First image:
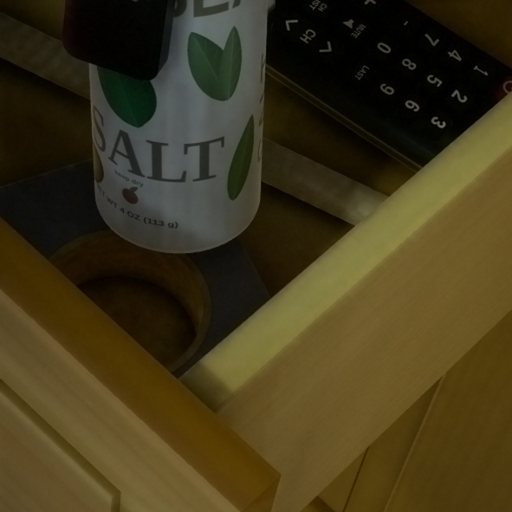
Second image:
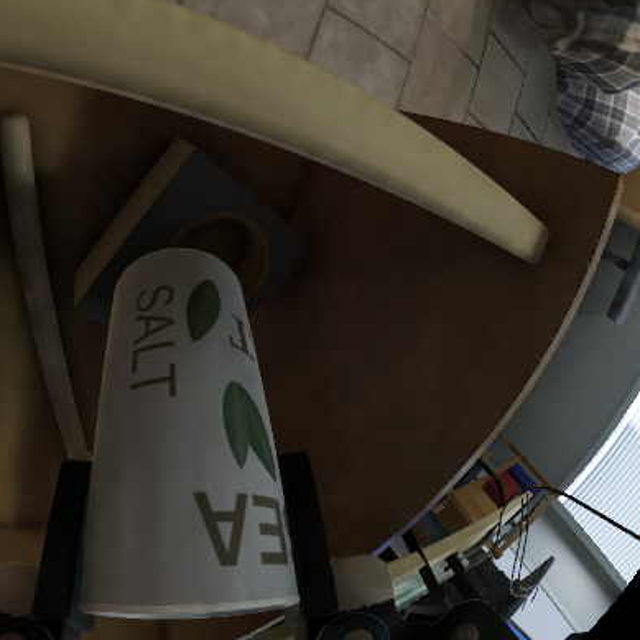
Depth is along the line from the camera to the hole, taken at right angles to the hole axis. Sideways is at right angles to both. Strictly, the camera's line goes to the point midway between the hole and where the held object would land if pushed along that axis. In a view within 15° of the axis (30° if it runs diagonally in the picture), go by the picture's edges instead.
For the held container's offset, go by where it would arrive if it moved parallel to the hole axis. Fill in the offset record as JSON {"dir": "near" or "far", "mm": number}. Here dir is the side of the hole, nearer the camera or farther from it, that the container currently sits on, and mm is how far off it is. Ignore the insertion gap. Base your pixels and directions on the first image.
{"dir": "far", "mm": 18.1}

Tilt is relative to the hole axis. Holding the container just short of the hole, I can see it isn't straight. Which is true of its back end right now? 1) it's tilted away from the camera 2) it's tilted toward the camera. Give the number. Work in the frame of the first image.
1

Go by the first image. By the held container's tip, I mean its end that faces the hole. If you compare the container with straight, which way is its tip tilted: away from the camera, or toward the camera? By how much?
Toward the camera, 14 degrees

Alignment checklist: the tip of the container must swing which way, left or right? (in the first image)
left

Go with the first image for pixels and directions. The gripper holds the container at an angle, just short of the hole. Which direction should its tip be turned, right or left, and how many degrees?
Left, 5 degrees

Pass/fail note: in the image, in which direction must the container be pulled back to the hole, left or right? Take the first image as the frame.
Left

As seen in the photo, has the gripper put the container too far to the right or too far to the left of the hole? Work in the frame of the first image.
It has put it too far to the right.
